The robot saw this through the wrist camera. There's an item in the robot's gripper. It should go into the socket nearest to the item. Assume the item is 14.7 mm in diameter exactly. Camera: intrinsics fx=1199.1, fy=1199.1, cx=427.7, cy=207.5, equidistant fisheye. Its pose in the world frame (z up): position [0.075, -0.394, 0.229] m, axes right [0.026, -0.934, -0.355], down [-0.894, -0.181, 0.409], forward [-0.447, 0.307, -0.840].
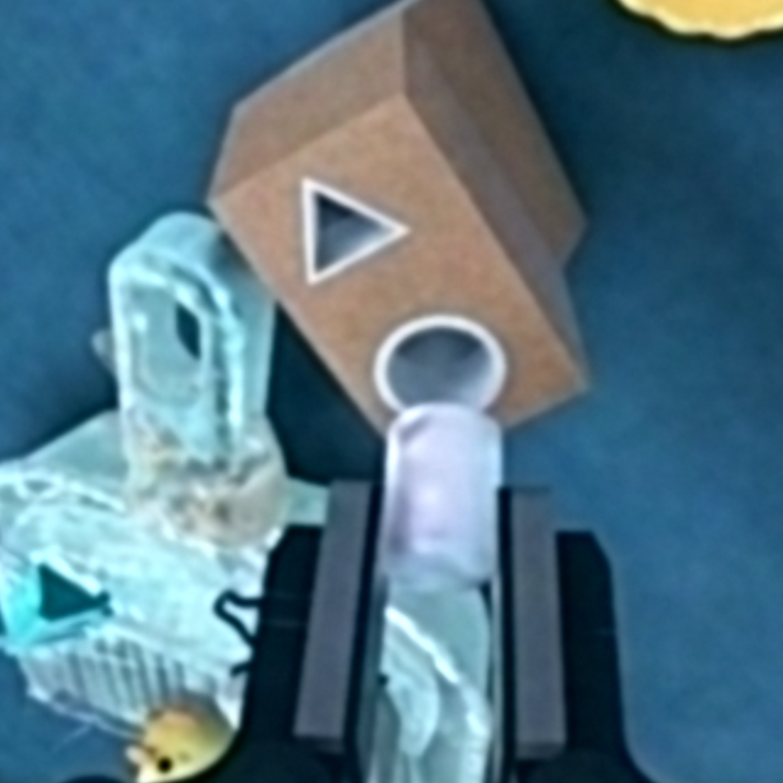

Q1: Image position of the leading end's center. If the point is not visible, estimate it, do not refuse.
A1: (445, 428)

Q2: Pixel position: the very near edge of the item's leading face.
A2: (441, 398)

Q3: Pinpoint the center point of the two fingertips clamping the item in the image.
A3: (439, 570)

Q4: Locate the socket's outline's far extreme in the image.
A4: (443, 415)

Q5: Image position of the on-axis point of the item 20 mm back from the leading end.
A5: (439, 565)

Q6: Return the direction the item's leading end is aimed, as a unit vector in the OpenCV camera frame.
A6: [0.04, -0.75, 0.66]

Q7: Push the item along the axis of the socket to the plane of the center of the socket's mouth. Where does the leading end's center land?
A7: (441, 371)

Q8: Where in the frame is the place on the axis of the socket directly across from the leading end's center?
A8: (444, 428)

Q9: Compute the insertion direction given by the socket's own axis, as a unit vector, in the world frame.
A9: [0.00, 0.39, -0.92]

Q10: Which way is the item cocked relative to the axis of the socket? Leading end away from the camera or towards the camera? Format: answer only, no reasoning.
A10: towards

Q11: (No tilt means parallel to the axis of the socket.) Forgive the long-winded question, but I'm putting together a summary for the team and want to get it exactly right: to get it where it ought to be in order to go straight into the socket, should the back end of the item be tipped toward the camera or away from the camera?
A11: Toward

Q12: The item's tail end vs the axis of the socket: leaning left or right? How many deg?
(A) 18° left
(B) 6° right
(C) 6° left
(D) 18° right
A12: C

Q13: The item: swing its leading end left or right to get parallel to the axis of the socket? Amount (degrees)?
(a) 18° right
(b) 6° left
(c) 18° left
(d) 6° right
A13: b

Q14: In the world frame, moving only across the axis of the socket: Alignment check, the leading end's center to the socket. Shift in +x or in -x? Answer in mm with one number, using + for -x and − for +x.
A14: 0.1

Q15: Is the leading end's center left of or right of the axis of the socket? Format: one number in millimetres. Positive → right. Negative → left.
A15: 0.2
